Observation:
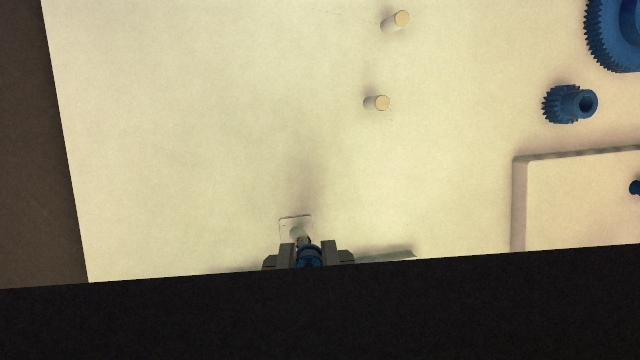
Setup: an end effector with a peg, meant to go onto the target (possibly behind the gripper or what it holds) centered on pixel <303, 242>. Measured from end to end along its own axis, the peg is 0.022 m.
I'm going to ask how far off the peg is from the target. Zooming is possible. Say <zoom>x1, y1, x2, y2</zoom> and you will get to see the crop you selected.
<zoom>280, 220, 380, 320</zoom>
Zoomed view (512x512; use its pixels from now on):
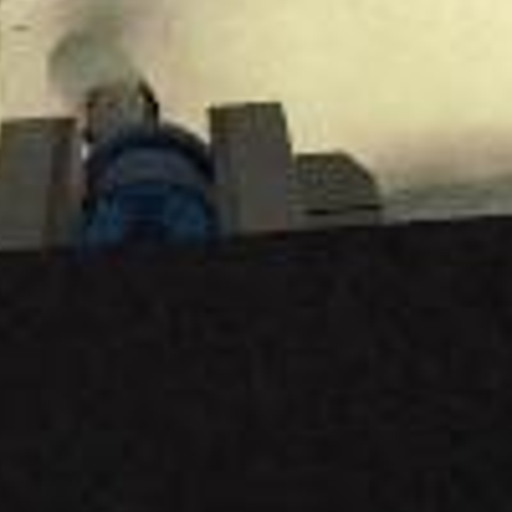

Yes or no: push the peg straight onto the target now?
No. Tilt the peg's rear end 13° right, pivoting on its leading end. Shift the peg 2 mm left and 6 mm up in the image. Then guide it straight on.

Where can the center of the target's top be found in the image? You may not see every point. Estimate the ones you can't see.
[119, 116]

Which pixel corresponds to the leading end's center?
[151, 188]

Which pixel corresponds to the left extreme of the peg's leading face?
[75, 188]

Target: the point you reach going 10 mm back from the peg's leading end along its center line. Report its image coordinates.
[150, 230]

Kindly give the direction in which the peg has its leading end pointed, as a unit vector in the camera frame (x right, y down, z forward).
[-0.02, -0.19, 0.98]

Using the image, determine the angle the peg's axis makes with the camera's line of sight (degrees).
21°

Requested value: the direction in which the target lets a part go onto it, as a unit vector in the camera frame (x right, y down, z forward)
[-0.24, -0.16, 0.96]

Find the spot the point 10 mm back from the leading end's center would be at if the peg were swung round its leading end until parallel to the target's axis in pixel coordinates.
[175, 226]

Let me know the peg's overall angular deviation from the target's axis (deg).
13°
